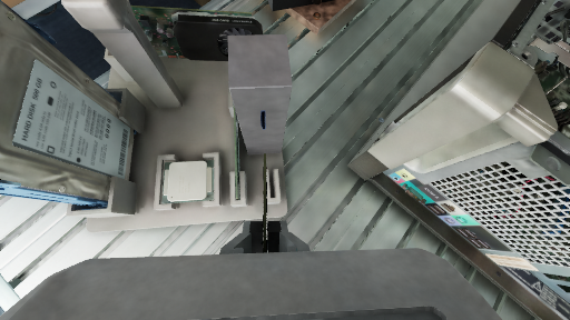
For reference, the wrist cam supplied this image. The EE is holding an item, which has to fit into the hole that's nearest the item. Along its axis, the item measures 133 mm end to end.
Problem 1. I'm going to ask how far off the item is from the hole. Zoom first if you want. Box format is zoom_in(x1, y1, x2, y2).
zoom_in(170, 60, 370, 260)
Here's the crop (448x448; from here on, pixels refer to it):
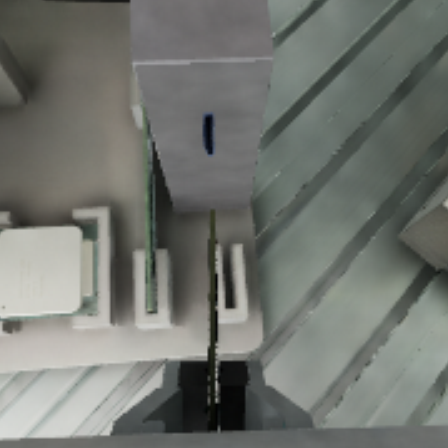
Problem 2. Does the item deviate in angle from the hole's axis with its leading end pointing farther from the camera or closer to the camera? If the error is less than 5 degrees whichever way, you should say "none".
none
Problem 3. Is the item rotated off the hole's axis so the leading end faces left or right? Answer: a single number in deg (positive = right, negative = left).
4
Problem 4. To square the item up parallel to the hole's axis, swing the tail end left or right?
right
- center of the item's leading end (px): (213, 223)
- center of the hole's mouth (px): (208, 136)
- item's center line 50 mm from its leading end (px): (212, 369)
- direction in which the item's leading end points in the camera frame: [-0.02, -0.96, 0.28]
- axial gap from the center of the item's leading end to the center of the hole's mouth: 33.2 mm
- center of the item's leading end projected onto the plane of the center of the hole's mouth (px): (207, 138)
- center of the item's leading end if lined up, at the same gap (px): (215, 221)
